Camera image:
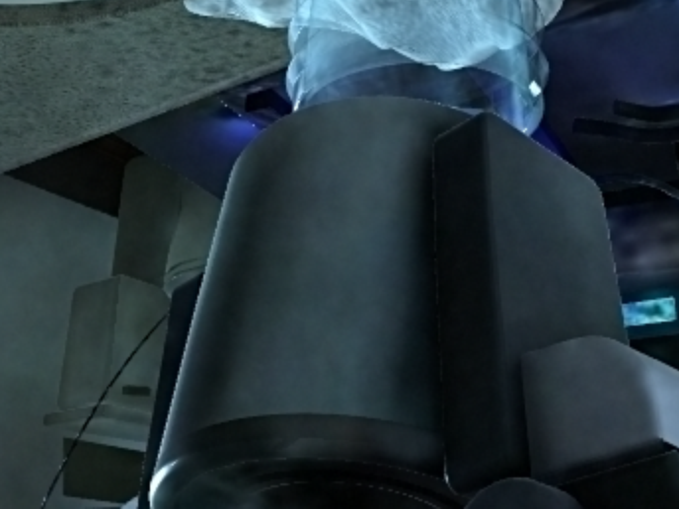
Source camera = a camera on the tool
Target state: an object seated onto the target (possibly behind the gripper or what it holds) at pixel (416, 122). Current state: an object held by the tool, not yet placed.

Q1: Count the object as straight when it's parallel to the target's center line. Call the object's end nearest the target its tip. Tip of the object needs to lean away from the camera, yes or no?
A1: No

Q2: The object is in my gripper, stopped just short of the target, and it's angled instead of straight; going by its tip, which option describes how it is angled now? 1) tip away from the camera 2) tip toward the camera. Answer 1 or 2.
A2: 1

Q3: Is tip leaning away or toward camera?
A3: away

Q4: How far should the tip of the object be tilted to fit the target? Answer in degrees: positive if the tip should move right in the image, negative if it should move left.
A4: -6.0°

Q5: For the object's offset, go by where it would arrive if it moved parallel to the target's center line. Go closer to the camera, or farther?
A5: Farther.

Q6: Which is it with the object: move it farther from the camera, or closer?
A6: Move it farther from the camera, 1.8 mm.

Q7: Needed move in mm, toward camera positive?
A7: -1.8 mm

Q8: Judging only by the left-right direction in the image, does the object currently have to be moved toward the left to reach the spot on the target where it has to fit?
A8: No

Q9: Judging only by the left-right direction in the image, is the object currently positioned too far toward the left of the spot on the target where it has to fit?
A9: Yes

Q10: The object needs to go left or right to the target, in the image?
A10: Right
